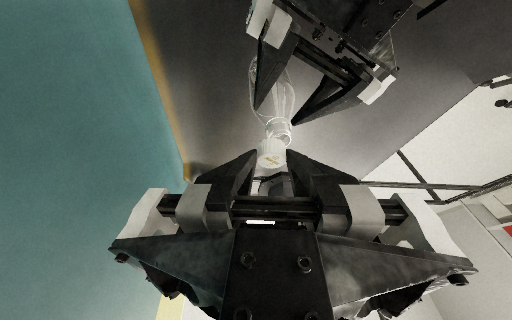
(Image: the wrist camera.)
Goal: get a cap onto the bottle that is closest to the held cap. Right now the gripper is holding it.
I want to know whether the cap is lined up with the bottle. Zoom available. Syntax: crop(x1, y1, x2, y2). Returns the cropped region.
crop(230, 100, 330, 200)
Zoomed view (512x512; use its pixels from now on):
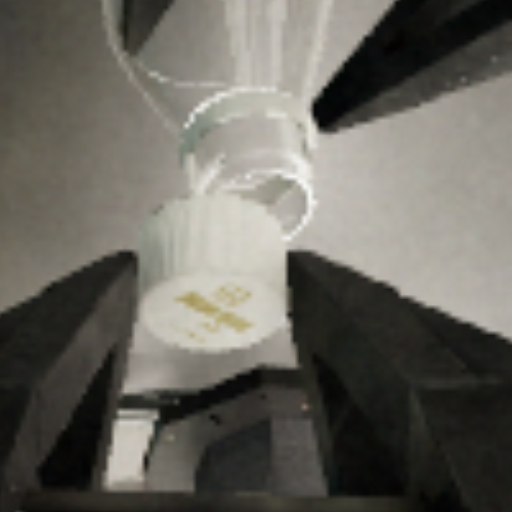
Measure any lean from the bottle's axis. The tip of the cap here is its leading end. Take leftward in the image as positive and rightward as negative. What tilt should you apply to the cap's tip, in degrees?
6°
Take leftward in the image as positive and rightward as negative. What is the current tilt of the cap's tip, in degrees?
-6°
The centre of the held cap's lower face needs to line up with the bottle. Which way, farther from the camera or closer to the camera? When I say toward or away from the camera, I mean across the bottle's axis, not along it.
Farther
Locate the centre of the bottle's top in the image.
(259, 211)
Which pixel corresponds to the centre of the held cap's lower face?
(211, 241)
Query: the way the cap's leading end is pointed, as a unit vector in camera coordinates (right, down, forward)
[0.05, -0.83, 0.56]
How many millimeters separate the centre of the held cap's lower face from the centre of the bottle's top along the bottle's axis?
10.3 mm
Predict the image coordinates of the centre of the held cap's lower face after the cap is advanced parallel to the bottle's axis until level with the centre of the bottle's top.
(206, 206)
